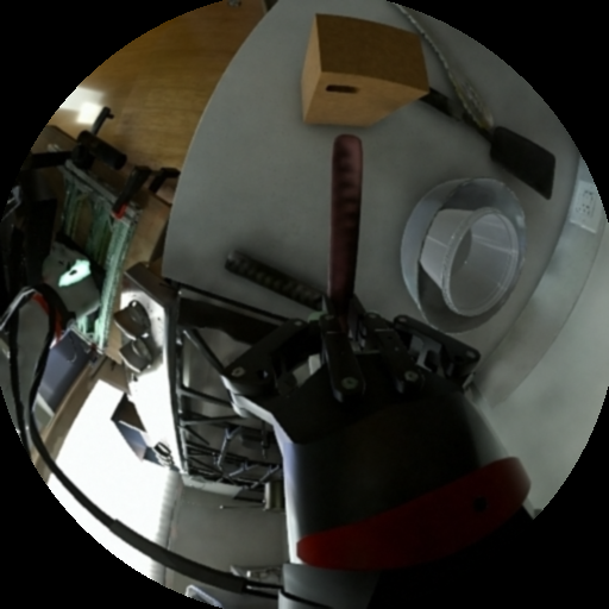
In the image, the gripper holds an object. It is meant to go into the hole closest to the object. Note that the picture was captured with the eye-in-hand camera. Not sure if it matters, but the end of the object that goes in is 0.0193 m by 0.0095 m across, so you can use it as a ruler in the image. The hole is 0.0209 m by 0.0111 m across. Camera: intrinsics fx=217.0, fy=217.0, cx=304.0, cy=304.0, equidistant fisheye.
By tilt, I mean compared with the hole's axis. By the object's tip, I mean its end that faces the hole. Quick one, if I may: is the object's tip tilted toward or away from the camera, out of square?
Toward
